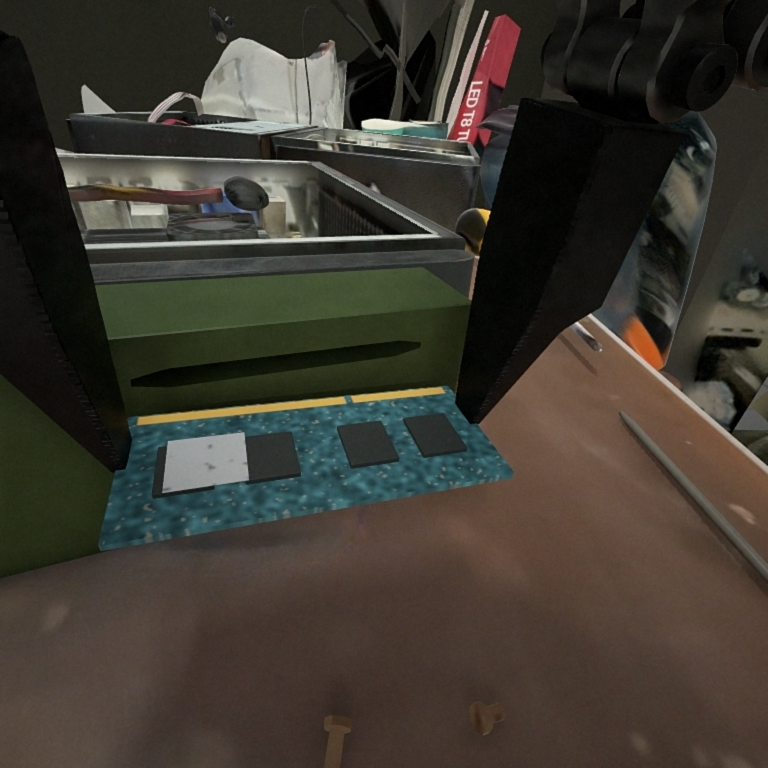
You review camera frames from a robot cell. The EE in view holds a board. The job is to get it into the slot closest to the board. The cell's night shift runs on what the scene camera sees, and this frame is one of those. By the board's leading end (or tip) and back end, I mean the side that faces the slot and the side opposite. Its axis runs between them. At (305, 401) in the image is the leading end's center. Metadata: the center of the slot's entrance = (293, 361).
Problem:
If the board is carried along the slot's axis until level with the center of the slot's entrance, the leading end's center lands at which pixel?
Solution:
(288, 367)

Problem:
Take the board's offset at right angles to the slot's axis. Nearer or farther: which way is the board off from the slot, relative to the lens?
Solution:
Farther

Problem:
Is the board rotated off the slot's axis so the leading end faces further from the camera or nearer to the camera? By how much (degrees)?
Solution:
Further, 1.8°

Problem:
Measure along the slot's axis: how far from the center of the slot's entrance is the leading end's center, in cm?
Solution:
1.5 cm

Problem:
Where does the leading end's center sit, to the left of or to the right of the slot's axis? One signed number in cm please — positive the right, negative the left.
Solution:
-0.2

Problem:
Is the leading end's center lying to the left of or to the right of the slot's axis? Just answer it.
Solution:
Left

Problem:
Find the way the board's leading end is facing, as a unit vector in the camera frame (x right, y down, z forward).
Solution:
[-0.30, -0.54, 0.78]

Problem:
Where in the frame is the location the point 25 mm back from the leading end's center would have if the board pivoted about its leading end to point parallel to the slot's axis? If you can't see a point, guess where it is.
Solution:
(344, 481)

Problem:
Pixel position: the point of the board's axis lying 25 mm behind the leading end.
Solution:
(329, 485)

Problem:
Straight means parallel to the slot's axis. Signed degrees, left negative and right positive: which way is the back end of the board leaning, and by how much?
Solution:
-6.0°
